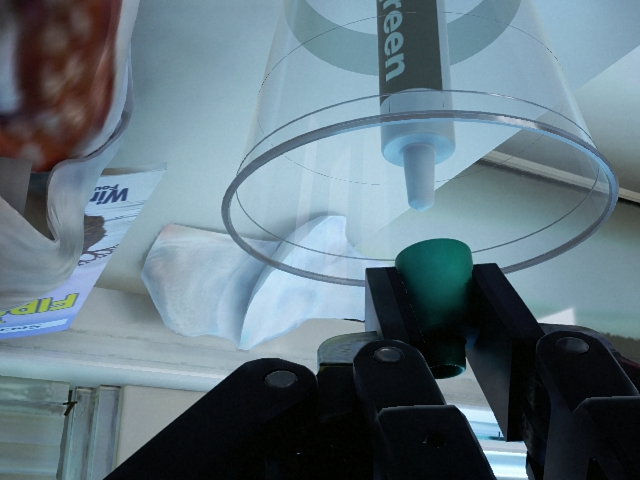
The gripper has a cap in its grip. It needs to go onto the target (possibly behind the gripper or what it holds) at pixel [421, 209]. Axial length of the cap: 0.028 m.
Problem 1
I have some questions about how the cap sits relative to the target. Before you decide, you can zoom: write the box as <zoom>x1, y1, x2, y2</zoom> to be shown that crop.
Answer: <zoom>340, 170, 590, 420</zoom>
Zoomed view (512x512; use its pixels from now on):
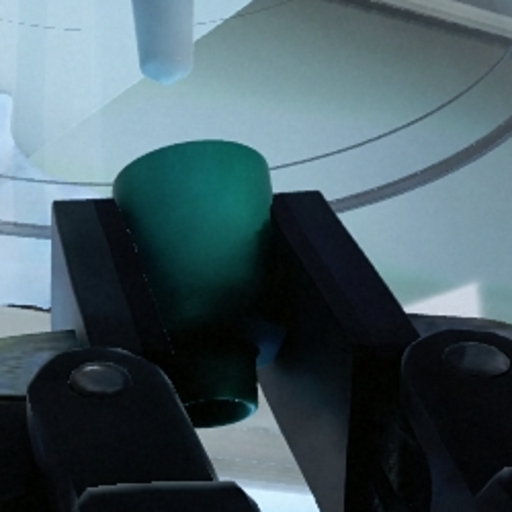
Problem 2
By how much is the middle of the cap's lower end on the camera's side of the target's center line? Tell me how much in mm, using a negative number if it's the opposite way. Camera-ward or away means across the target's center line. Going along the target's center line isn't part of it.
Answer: 0.0
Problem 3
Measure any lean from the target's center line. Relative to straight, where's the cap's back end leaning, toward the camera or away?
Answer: It's leaning toward the camera.
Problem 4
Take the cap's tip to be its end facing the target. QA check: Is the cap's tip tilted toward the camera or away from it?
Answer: The tip is tilted 5° away from the camera.
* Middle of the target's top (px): (167, 80)
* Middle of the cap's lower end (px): (188, 174)
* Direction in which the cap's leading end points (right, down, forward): [-0.01, -0.88, 0.48]
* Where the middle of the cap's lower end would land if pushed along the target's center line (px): (181, 79)
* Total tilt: 5°
